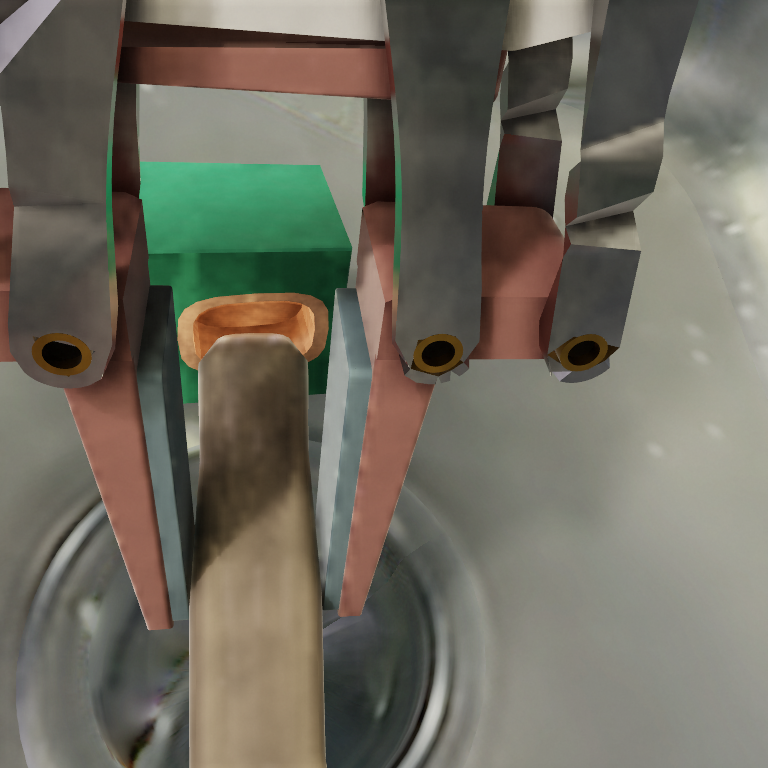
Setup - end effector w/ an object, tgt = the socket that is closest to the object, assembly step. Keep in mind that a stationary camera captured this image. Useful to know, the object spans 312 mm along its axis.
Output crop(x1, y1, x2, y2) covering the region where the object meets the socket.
crop(30, 230, 480, 680)
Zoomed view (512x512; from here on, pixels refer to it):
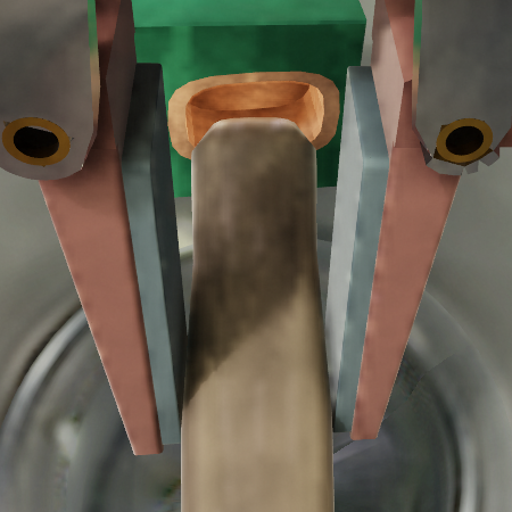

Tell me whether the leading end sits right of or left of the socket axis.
Left

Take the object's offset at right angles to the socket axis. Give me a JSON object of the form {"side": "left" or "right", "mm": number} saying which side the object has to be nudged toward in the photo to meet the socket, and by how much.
{"side": "right", "mm": 0.8}
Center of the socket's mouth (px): (256, 118)
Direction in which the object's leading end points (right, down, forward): [-0.13, -0.72, 0.68]
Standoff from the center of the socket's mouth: 1.5 mm
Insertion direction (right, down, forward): [-0.25, -0.68, 0.69]
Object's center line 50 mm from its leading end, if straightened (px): (292, 329)

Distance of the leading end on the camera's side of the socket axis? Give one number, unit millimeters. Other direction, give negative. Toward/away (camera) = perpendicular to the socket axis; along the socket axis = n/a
-2.8

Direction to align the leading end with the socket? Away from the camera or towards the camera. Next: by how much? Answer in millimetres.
Towards, 2.8 mm

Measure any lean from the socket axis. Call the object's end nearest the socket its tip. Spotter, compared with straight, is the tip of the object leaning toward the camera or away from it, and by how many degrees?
Toward the camera, 1.8°

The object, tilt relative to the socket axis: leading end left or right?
Right
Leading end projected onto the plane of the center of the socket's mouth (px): (254, 129)
